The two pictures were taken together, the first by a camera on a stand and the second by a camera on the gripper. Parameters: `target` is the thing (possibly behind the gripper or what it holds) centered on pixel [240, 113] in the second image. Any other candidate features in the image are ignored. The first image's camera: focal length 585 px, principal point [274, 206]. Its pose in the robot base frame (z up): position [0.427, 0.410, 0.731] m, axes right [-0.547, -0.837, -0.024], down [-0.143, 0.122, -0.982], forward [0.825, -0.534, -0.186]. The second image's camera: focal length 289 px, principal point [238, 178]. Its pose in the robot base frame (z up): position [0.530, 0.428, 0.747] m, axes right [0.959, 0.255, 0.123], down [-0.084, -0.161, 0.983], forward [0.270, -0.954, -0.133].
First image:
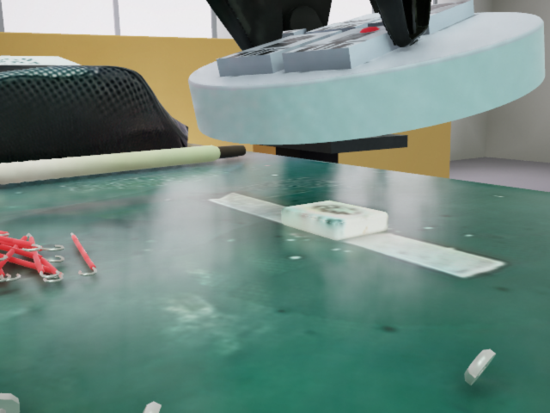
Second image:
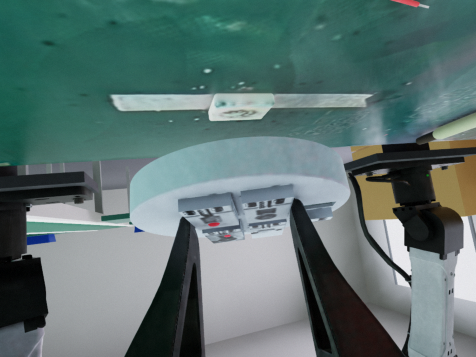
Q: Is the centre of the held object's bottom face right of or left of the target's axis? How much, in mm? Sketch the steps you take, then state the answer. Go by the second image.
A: Leading end at [240, 188], target at [240, 113]
Gap along the axis ≈ 37.5 mm
Pushed straight on, it lands at [231, 119]
Its miss has a component of 10.0 px left
Scale that way ≈ 1.9 px/mm
Offset = 10.0 / 1.9 = 5.3 mm
So: 5.3 mm left

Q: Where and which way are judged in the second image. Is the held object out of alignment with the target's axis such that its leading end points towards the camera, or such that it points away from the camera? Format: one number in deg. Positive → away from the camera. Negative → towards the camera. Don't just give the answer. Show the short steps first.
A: If it were straight, the held object would be seen about 84° from end-on
It's seen about 71° from end-on
Its rear end leans 84 - 71 = 13° towards the camera, so its leading end points away from the camera
So: 13

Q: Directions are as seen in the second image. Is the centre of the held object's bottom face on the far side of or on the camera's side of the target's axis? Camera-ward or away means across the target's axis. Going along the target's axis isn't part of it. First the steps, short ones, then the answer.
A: The second image: leading end at [240, 188], target at [240, 113]
The first image: leading end at [359, 91], target at [333, 209]
Let g be the gap along the axis, d the offset away from the second image's camera, and s the offset to the right in the second image
s ≈ -5.3 mm
In the second image it looks 37.8 mm out along the axis: 0.94 g + 0.34 d + 0.01 s = 37.8
In the first image it looks 8.6 mm across the axis (right is positive): 0.56 d - 0.83 s = 8.6
Solving: g = 37.6 mm, d = 7.5 mm
So: Far side
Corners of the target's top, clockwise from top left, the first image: [278, 206], [330, 199], [391, 211], [335, 221]
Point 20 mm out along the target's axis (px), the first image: [332, 148]
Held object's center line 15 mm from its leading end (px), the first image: [353, 44]
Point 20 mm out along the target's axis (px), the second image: [245, 151]
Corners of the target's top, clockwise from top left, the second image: [215, 105], [276, 104], [261, 120], [207, 122]
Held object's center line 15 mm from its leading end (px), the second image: [243, 216]
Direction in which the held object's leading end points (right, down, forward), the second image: [-0.11, -0.93, 0.36]
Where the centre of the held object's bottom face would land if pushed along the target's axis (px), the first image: [359, 207]

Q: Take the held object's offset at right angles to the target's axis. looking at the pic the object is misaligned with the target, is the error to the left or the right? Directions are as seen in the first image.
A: to the right

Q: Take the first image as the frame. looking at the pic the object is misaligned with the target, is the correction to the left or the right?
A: to the left
